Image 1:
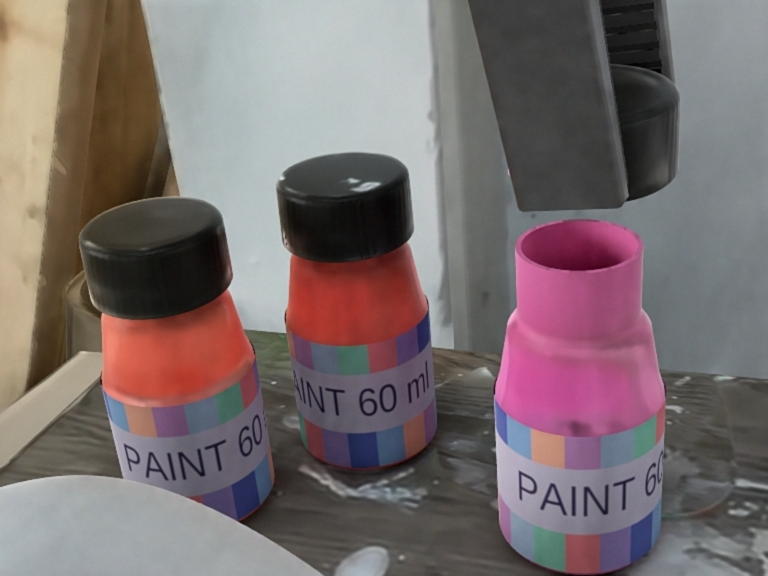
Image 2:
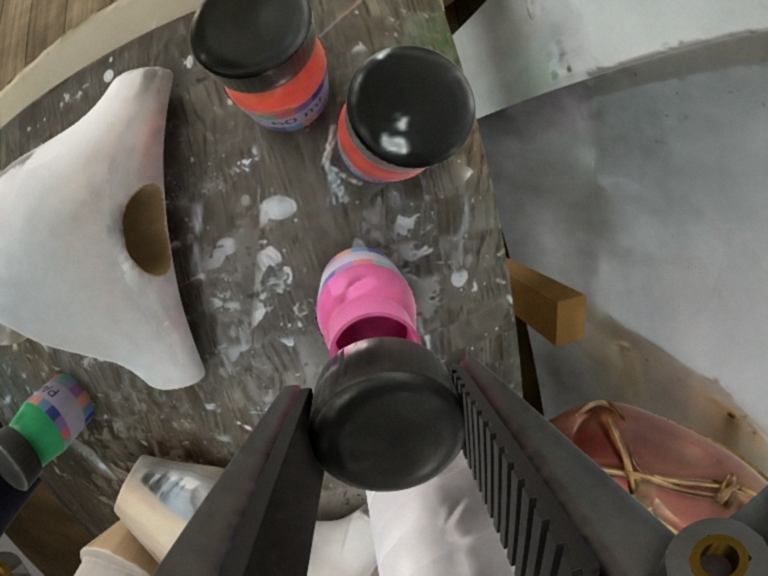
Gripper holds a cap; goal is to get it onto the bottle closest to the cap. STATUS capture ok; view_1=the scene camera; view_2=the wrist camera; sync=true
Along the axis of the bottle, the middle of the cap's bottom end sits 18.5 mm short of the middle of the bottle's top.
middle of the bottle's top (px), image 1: (578, 244)
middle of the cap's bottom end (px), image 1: (592, 168)
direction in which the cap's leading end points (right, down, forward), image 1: [0.10, 0.86, 0.50]
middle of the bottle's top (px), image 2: (376, 356)
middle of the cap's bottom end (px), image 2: (383, 398)
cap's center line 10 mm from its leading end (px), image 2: (386, 422)
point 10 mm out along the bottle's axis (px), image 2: (379, 372)
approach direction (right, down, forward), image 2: [-0.12, -0.27, 0.96]
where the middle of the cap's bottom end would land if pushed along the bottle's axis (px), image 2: (376, 365)
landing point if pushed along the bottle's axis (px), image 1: (591, 247)

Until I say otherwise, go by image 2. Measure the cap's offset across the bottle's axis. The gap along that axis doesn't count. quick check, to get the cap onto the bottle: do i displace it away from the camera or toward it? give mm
toward the camera, 3 mm

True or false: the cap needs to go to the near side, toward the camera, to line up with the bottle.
True

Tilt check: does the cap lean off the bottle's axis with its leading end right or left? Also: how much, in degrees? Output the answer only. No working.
3° right

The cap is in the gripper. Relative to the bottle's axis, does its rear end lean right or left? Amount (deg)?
3° left
